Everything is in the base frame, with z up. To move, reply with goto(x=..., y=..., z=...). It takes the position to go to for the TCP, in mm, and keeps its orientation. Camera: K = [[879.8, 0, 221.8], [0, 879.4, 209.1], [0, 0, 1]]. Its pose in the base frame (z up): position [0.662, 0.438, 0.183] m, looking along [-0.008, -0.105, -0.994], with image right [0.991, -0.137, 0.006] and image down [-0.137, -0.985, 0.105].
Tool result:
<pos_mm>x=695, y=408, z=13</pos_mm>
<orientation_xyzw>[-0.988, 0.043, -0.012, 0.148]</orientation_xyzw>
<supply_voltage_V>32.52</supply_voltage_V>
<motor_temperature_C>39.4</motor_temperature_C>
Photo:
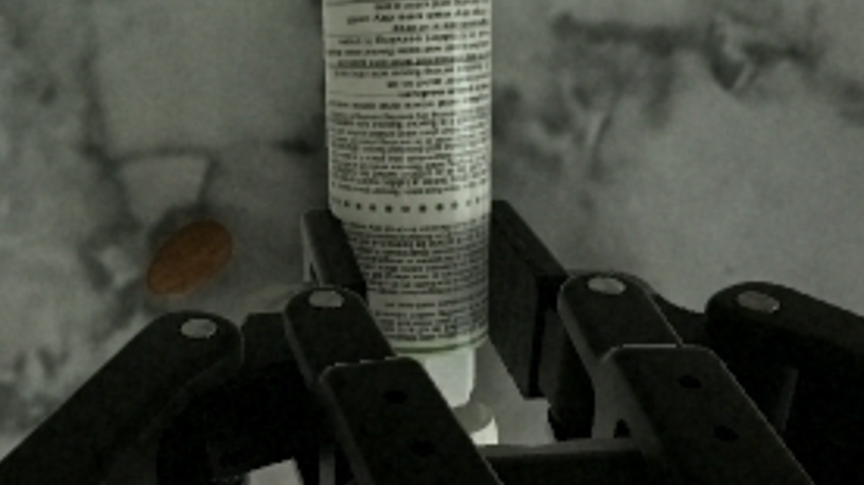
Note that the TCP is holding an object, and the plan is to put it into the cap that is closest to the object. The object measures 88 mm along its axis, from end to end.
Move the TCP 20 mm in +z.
goto(x=695, y=408, z=33)
